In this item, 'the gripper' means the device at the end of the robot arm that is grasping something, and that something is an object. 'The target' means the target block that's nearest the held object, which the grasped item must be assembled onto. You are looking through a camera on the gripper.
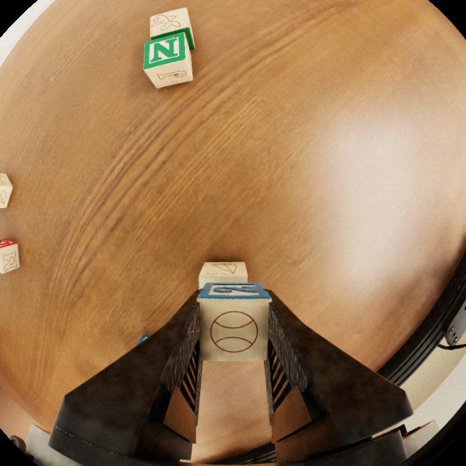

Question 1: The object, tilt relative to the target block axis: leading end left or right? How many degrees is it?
0 degrees
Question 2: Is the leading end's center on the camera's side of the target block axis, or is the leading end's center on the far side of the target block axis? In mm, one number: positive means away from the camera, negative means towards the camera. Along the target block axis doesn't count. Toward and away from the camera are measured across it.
-1.6
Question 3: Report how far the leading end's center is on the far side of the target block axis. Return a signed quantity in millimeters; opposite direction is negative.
-1.6
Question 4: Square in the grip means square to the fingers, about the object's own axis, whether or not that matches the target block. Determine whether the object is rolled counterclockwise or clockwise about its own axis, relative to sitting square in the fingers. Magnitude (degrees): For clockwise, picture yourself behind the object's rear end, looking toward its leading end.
0 degrees
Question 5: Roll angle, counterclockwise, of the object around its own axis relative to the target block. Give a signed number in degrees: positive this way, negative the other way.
-1
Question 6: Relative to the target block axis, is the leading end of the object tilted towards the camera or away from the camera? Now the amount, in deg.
Away, 10 degrees
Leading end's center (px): (232, 309)
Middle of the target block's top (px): (223, 298)
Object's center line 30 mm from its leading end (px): (234, 332)
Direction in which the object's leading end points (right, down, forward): [-0.02, 0.03, 1.00]
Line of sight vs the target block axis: 27 degrees
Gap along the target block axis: 15.1 mm
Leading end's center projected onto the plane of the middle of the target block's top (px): (232, 296)
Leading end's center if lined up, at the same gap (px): (222, 311)
